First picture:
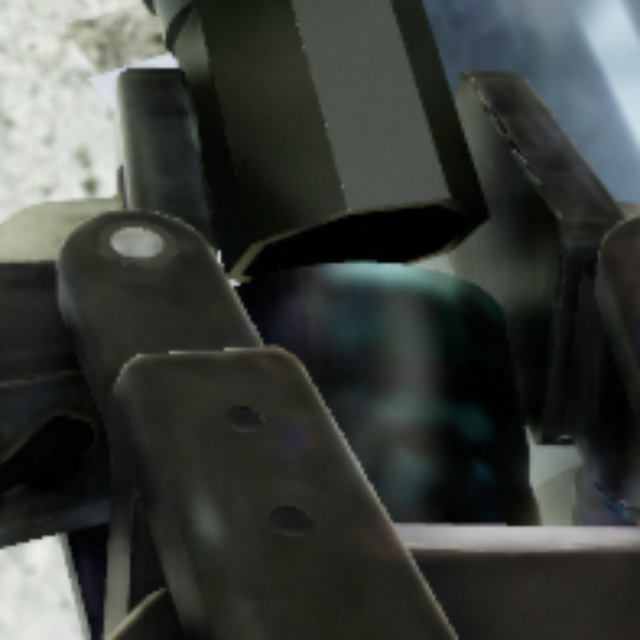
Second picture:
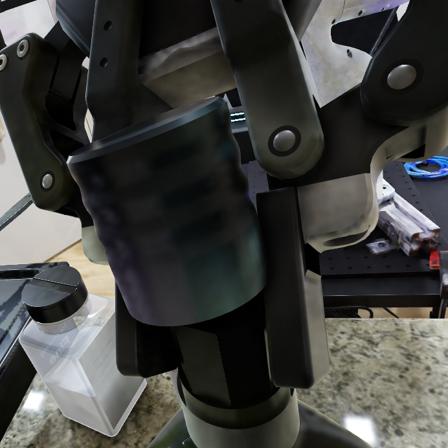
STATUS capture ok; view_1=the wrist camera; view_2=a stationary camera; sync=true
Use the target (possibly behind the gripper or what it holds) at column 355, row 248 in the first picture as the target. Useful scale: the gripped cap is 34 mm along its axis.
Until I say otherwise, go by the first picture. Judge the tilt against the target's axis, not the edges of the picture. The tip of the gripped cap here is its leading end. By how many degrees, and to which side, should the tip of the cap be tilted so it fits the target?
7.6° to the left
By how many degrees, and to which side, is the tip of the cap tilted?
7.6° to the right
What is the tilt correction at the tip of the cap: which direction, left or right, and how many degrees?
Left, 7.6°
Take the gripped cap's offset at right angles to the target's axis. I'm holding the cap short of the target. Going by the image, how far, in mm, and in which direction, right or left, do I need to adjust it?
3.4 mm, right
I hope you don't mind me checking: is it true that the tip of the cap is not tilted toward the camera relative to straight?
Yes
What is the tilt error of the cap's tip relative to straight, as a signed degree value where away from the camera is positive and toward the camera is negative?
+12.0°
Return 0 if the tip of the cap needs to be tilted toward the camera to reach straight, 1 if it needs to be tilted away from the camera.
0
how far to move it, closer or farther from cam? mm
closer, 4.4 mm
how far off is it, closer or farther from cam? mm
farther, 4.4 mm
